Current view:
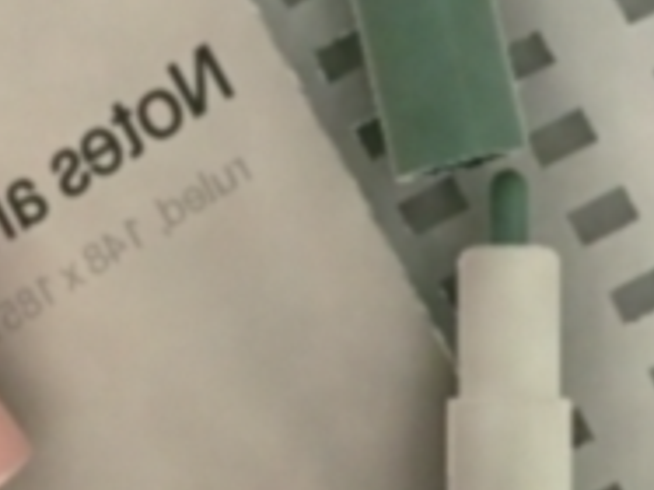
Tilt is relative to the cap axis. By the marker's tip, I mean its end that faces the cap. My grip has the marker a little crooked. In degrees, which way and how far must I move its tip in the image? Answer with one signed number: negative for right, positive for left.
13°
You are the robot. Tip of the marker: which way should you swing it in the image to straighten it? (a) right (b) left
b
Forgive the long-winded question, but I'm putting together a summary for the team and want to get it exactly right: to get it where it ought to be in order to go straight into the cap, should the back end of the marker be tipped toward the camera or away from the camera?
Away
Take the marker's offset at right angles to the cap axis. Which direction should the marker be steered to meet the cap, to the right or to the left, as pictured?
It should be steered to the left.
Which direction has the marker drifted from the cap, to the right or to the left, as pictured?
It has drifted to the right.
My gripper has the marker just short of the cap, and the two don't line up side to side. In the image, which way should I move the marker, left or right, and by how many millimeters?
Left, 4 mm
